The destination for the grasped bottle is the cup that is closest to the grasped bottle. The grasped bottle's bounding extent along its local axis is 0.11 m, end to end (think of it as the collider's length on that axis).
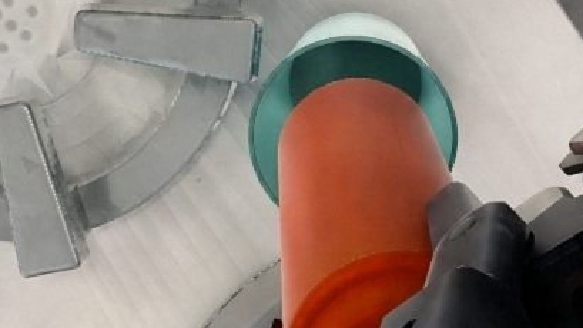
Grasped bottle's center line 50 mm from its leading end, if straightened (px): (353, 224)
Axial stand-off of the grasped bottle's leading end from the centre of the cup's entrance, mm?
Hard to tell when looking along the axis: about 0 to 14 mm. A look from the side would settle it.
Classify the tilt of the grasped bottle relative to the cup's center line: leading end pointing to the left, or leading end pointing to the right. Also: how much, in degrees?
Left, 5.1°
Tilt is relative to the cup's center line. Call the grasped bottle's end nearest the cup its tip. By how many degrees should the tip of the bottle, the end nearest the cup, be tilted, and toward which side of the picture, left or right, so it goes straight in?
5.1° to the right
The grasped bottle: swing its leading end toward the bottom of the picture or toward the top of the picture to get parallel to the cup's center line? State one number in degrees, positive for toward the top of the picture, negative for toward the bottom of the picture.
-6.9
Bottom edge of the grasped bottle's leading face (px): (355, 221)
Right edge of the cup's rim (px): (453, 139)
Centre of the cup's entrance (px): (352, 139)
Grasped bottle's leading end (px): (356, 150)
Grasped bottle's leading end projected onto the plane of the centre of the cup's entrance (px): (356, 138)
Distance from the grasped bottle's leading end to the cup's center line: 0.9 mm
